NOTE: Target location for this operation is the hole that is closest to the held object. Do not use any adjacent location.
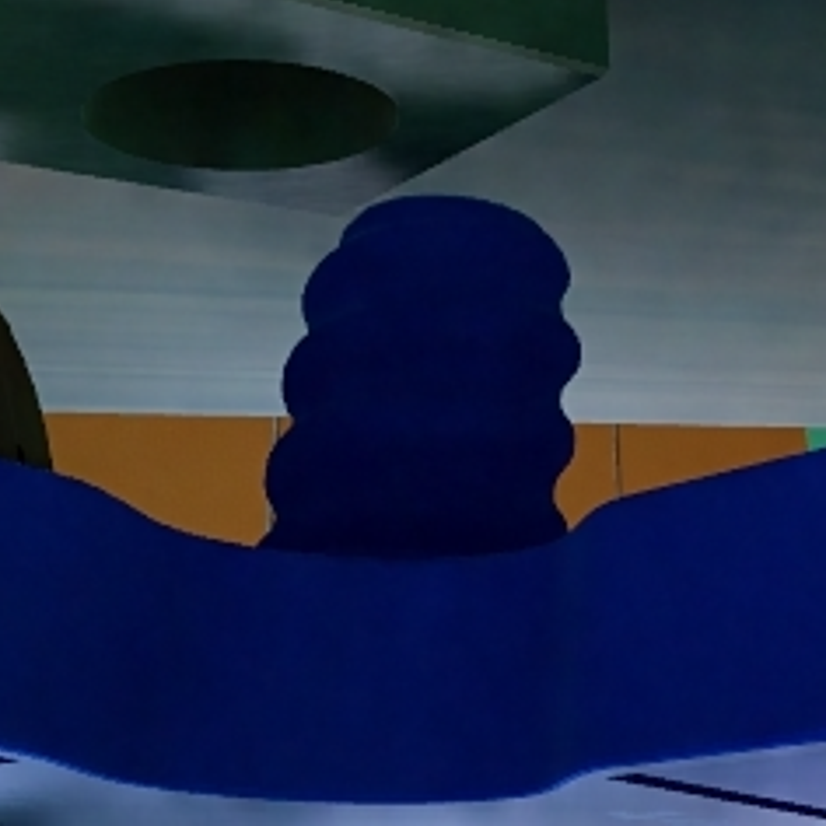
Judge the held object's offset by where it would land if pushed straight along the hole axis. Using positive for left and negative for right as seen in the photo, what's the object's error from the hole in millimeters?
-16.3 mm

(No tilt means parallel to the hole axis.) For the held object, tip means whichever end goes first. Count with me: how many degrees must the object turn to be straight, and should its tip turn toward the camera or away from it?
5.4 degrees, toward the camera.

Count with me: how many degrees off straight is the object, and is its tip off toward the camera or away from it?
5.4 degrees, away from the camera.

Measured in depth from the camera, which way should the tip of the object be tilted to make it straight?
Toward the camera

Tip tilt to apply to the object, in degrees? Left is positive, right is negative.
+6.4°

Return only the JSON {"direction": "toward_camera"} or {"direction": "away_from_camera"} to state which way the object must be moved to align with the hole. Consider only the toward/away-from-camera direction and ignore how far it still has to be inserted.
{"direction": "toward_camera"}
